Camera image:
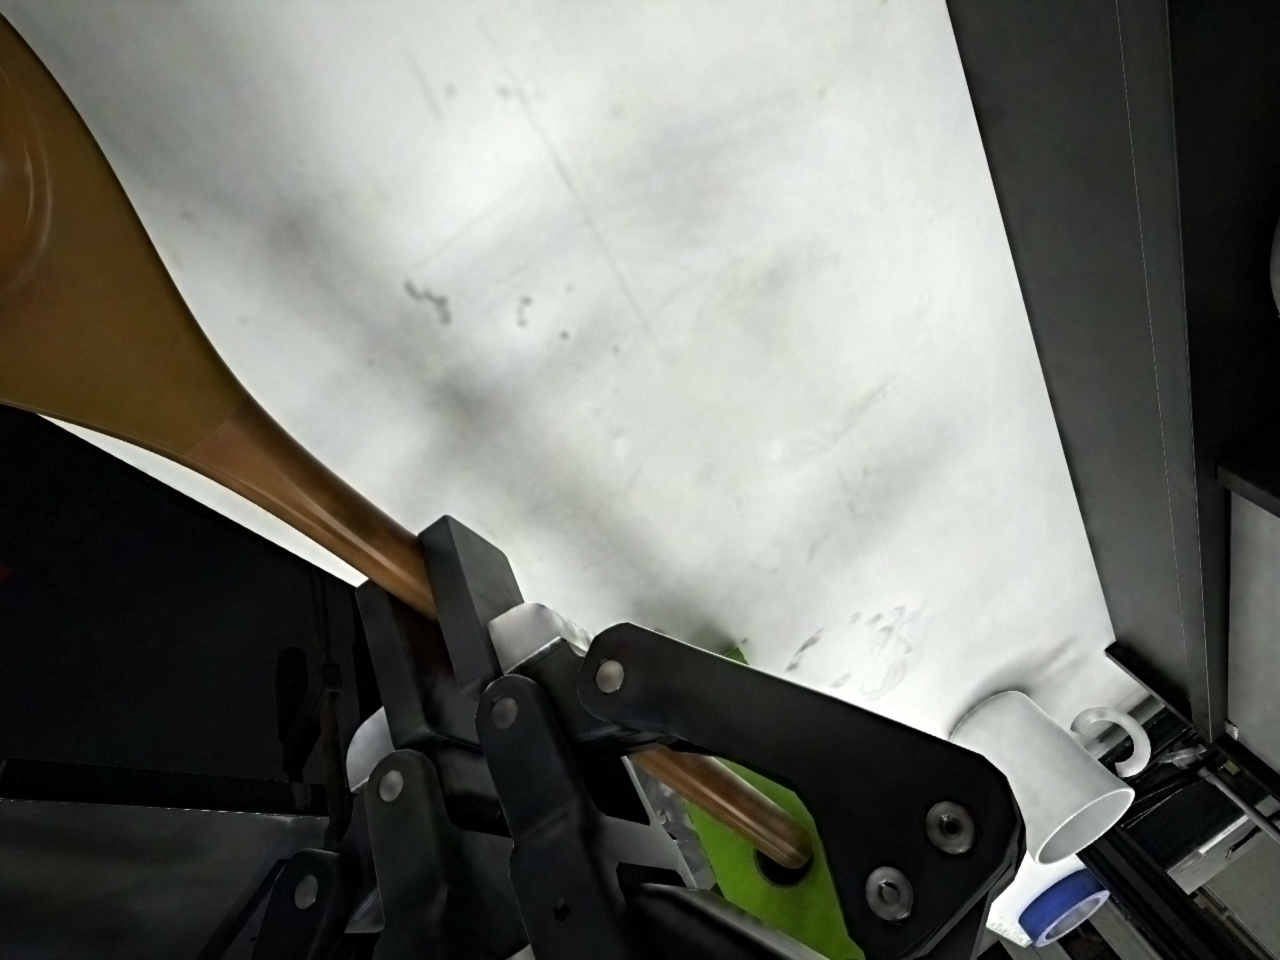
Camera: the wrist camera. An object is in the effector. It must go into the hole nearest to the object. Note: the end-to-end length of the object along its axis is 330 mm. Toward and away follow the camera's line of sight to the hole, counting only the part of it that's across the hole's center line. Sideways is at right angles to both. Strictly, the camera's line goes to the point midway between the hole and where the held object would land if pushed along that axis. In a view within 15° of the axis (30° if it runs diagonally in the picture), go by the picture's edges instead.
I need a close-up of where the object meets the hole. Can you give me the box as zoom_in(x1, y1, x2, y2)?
zoom_in(710, 770, 880, 940)
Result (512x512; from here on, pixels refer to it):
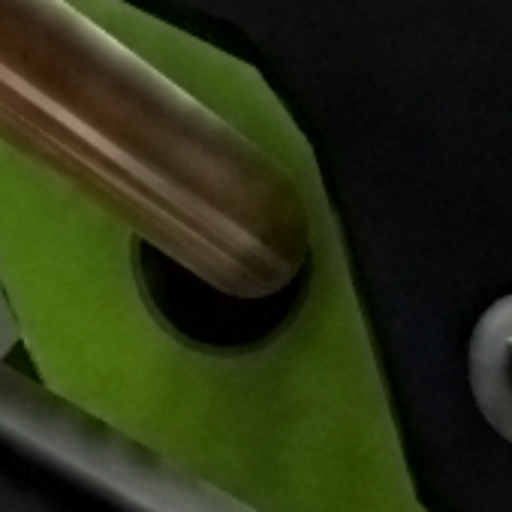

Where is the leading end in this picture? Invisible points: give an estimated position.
(251, 228)

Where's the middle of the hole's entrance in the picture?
(219, 255)

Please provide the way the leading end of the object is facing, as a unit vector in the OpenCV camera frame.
[0.50, 0.58, 0.64]

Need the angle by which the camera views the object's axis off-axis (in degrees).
24°

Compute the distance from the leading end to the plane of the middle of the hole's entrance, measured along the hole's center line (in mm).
4.4 mm

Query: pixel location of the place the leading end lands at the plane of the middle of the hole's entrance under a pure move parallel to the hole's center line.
(258, 240)

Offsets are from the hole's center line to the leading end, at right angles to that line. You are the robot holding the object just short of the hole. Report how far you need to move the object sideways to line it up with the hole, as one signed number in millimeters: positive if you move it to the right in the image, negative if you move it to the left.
-5.1 mm

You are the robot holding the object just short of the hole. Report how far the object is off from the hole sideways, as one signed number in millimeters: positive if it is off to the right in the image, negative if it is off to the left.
+5.1 mm

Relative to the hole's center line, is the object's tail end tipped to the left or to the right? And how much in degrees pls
left, 11°

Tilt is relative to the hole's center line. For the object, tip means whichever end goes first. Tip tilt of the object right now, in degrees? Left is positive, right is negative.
-11°
